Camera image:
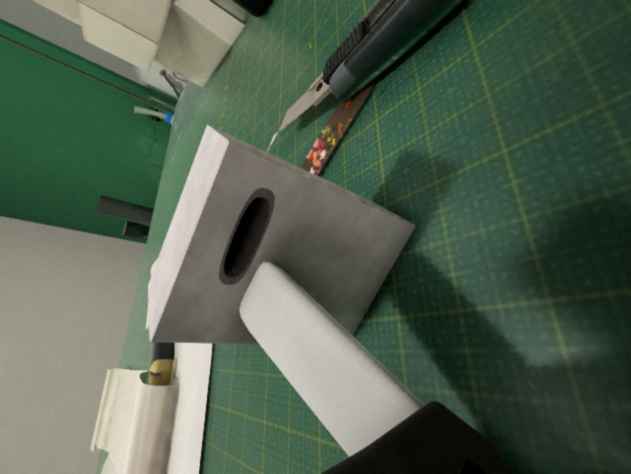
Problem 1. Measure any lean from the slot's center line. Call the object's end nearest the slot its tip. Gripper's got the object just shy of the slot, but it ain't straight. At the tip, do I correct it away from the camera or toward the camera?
Away
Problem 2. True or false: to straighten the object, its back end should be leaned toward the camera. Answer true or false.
true
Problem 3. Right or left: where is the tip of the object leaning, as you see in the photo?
left
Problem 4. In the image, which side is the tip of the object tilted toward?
Left
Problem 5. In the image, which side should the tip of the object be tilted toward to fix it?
Right
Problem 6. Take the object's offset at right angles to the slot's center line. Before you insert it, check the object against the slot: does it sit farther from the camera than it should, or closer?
Farther
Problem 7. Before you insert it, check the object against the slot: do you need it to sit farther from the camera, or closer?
Closer
